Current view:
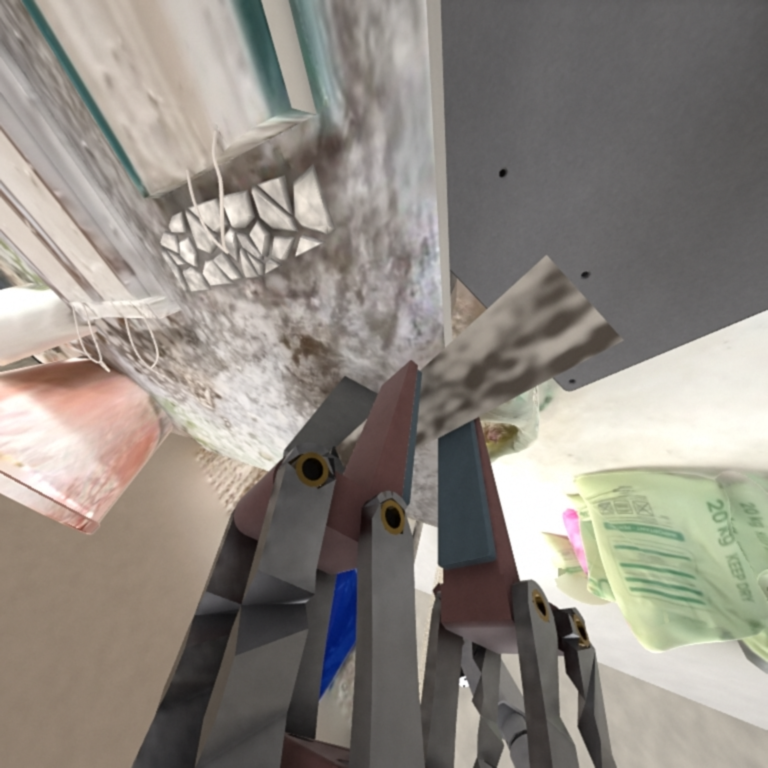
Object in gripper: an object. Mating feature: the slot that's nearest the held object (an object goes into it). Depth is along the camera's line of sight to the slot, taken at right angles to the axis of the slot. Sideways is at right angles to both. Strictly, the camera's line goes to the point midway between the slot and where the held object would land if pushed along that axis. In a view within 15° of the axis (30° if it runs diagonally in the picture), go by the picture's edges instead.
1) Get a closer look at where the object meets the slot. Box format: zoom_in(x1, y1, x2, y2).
zoom_in(270, 360, 450, 540)
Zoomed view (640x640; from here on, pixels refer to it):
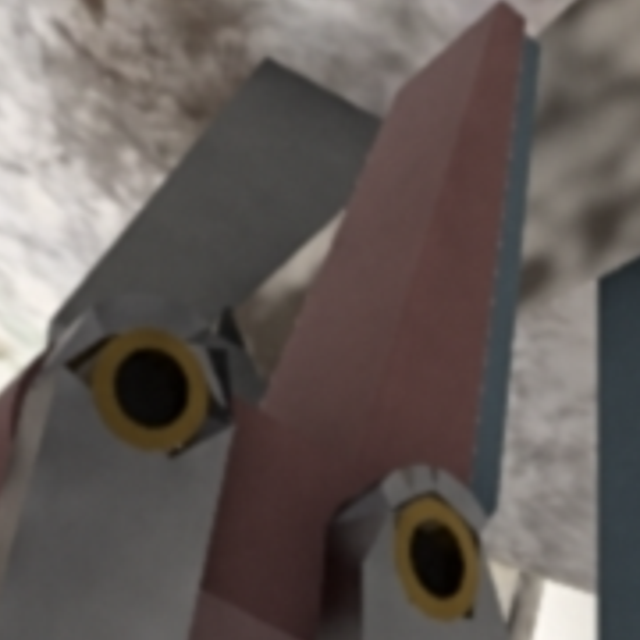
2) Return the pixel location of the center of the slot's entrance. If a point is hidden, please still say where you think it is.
[291, 359]
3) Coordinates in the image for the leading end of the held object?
[262, 377]
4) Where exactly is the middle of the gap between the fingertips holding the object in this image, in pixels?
[571, 160]
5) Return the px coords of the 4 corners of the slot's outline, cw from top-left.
[226, 305], [371, 386], [358, 414], [209, 330]
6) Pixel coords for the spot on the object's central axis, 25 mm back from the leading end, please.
[348, 316]
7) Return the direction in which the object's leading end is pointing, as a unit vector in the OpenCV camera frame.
[-0.63, 0.56, 0.53]
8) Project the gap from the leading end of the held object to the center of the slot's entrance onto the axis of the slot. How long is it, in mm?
2 mm
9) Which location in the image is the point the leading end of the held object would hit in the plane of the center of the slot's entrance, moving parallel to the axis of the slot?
[259, 382]
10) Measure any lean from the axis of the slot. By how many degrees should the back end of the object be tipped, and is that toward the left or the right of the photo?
18.0°, toward the left.
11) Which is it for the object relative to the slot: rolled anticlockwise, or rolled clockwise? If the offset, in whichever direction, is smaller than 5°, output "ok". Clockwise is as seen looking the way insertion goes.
clockwise
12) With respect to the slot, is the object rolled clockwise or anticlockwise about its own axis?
clockwise
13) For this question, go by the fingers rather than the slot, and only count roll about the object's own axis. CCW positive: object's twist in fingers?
-21.9°
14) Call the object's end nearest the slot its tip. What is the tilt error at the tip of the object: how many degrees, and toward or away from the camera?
10.4° toward the camera
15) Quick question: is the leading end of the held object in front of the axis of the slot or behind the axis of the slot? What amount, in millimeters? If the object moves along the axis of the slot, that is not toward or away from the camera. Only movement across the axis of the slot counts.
7 mm in front
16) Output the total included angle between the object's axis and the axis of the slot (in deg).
20.7
